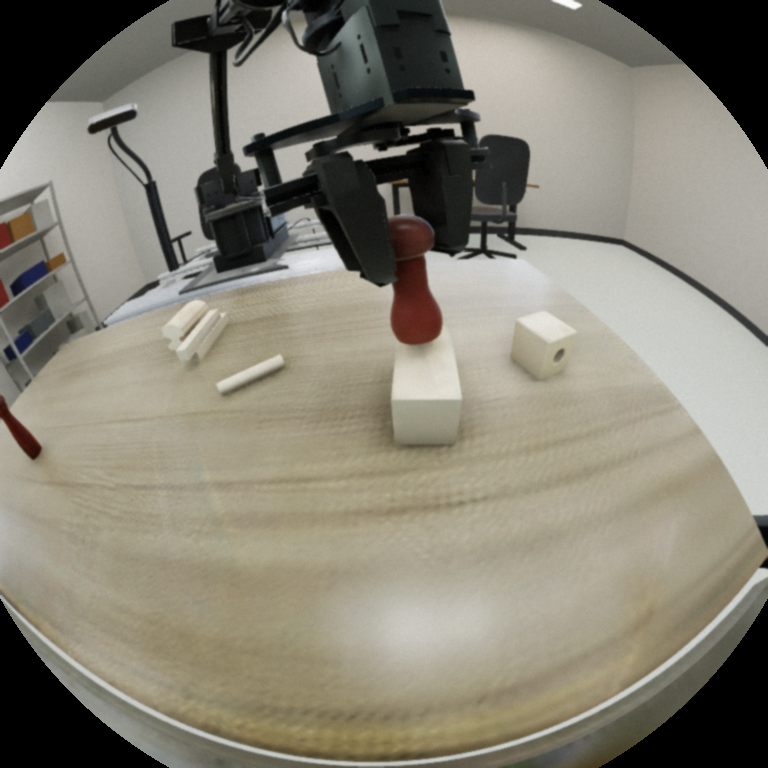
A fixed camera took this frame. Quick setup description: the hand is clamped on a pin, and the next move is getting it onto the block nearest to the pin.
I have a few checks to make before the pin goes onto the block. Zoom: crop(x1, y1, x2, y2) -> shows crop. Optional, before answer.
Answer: crop(300, 200, 560, 460)
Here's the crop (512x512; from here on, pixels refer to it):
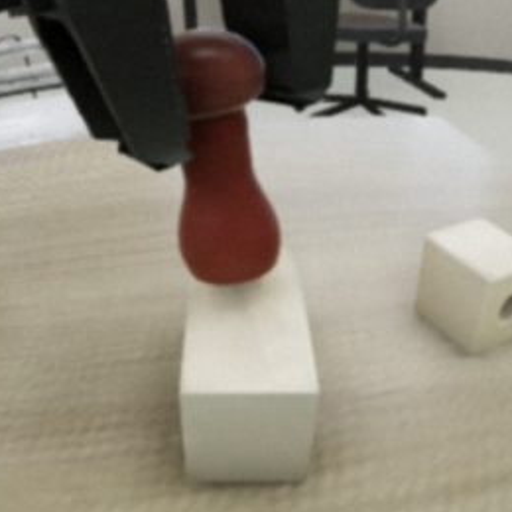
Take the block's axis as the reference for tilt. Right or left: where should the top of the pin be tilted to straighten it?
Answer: right
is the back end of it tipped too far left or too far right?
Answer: left
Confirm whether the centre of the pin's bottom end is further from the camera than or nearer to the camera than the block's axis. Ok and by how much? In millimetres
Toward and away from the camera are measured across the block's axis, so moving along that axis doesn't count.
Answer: further, 9 mm
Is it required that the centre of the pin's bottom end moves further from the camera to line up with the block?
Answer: no
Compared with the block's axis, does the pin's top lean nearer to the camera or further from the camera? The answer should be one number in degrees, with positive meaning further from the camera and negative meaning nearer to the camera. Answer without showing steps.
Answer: 1
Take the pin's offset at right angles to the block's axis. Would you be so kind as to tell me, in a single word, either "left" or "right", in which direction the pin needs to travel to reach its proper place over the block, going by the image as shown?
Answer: right
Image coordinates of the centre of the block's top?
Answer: (246,307)
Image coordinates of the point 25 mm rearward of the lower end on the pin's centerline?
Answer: (217,169)
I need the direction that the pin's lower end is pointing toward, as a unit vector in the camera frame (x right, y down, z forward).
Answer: [0.20, 0.77, 0.61]
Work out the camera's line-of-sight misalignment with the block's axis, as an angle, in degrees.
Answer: 55°
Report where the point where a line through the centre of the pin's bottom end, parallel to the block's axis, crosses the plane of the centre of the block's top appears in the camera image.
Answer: (233,287)
